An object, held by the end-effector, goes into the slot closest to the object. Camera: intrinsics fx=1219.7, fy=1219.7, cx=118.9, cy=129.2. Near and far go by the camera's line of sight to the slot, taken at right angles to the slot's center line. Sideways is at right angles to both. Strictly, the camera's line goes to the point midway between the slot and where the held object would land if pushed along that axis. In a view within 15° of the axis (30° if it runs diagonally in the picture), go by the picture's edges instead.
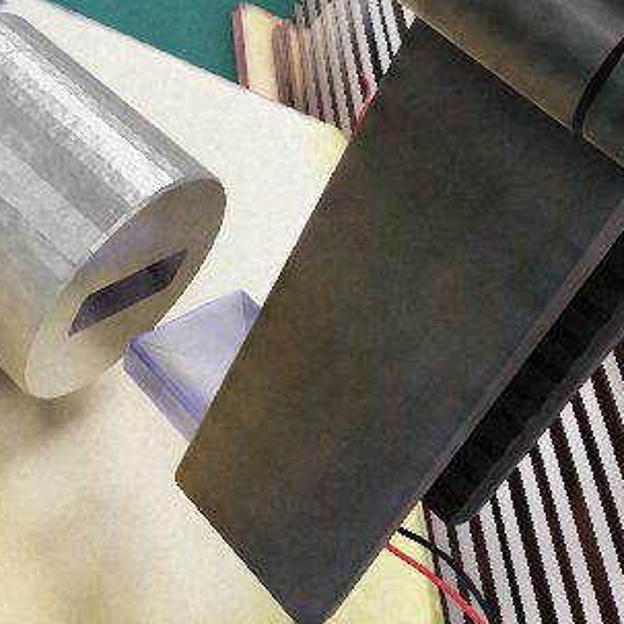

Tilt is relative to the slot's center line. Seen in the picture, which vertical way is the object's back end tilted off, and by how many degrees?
Down, 4°

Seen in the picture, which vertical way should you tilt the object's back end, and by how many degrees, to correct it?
Up, 4°

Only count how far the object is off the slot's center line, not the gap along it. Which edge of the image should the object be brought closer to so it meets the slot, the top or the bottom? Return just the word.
bottom

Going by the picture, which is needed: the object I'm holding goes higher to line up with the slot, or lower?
lower

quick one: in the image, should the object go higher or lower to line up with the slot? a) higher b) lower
b

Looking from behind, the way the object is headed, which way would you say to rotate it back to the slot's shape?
Clockwise.

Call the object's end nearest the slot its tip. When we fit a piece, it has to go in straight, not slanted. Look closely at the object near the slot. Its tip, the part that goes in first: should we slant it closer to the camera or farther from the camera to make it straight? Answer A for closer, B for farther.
A
